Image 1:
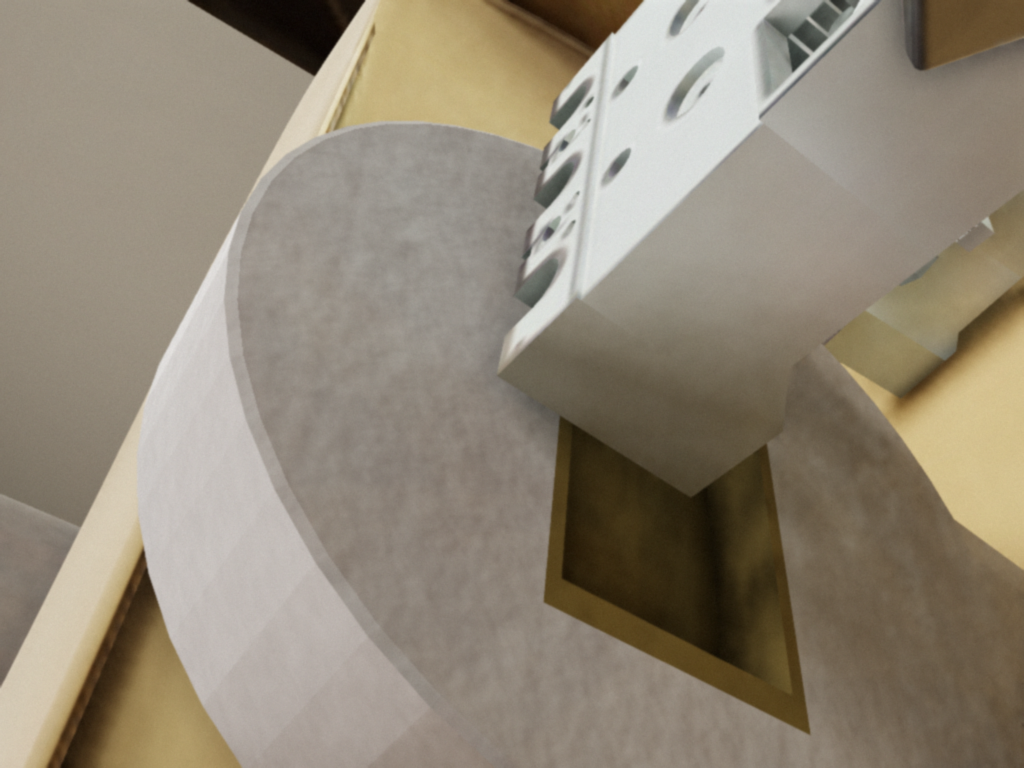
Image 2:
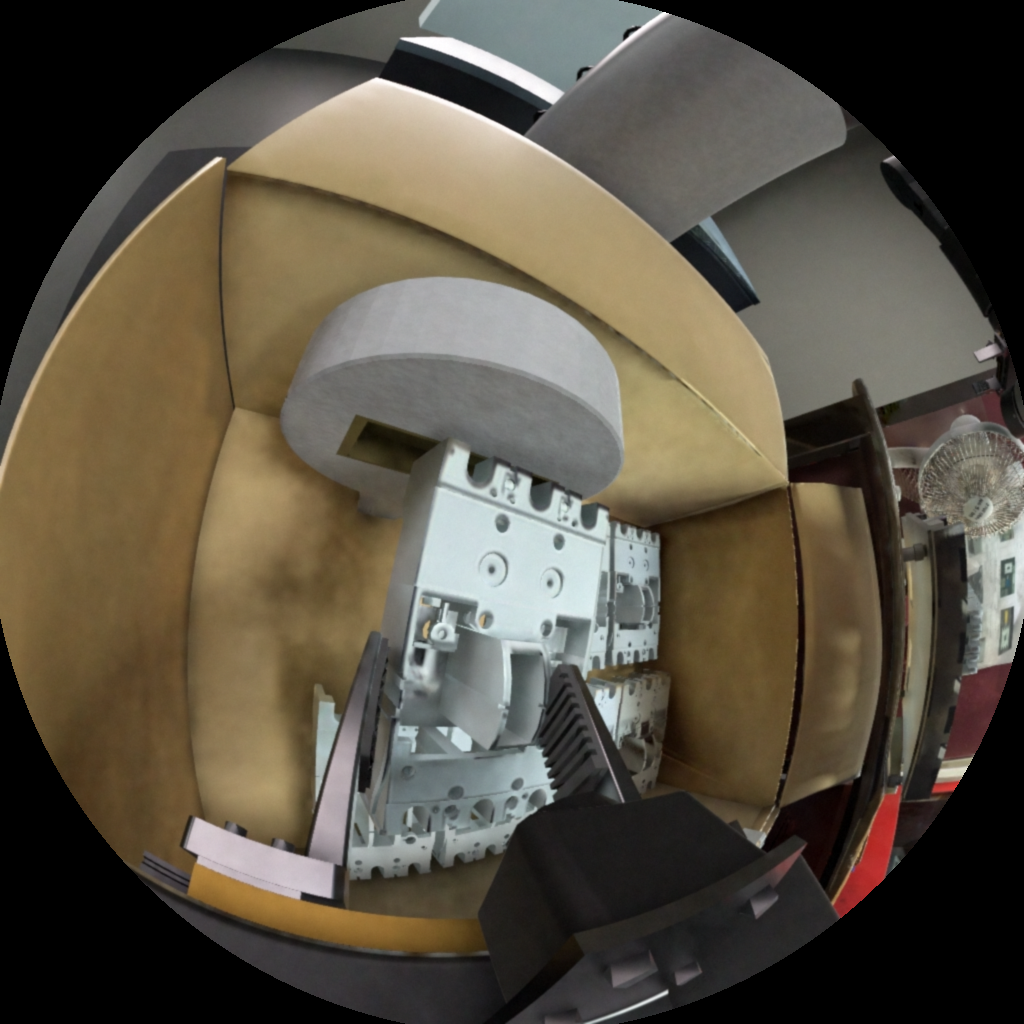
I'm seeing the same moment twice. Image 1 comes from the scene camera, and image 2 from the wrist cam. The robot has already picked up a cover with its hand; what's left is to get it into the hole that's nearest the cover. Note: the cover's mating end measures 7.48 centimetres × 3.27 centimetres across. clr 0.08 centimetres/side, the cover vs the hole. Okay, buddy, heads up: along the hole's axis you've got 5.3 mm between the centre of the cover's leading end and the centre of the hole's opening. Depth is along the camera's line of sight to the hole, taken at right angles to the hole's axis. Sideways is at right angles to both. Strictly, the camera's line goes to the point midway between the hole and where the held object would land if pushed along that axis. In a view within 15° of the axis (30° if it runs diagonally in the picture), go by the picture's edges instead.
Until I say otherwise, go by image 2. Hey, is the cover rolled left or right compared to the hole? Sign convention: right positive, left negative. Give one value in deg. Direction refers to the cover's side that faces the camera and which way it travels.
-1

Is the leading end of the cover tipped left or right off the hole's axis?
right

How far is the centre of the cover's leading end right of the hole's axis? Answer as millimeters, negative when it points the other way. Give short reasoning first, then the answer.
Leading end at (515, 485), hole at (447, 467)
Gap along the axis ≈ 5.3 mm
Pushed straight in, it lands at (516, 472)
Its miss has a component of 68.9 px right
Scale that way ≈ 2.52 px/mm
Offset = 68.9 / 2.52 = 27.3 mm
Final answer: +27.3

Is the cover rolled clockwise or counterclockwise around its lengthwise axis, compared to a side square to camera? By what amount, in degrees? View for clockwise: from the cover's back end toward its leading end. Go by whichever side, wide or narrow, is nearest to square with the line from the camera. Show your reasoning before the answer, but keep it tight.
Across its leading end, its midline runs from (429, 450) to (581, 512)
Square to the camera, that would run from (423, 469) to (607, 502)
So it's rolled about 33° clockwise
Final answer: clockwise, 33°

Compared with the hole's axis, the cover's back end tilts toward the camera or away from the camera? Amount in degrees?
away, 1°
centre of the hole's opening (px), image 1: (672, 431)
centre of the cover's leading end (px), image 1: (612, 272)
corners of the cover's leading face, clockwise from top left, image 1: (553, 101), (690, 203), (690, 497), (496, 375)
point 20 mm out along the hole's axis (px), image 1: (762, 341)
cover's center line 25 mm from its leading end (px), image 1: (724, 165)
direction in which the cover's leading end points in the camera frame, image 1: [-0.58, 0.55, 0.59]
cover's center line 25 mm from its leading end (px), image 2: (504, 547)
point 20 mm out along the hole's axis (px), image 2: (441, 515)
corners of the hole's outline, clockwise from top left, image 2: (367, 421), (548, 481), (502, 499), (347, 455)
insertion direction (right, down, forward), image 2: [0.07, -0.96, 0.28]
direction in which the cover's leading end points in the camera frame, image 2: [0.17, -0.95, 0.26]
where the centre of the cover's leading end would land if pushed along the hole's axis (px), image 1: (593, 295)

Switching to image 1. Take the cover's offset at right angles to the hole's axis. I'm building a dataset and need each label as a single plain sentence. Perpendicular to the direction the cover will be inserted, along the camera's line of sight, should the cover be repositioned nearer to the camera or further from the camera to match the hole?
It should be repositioned nearer to the camera.
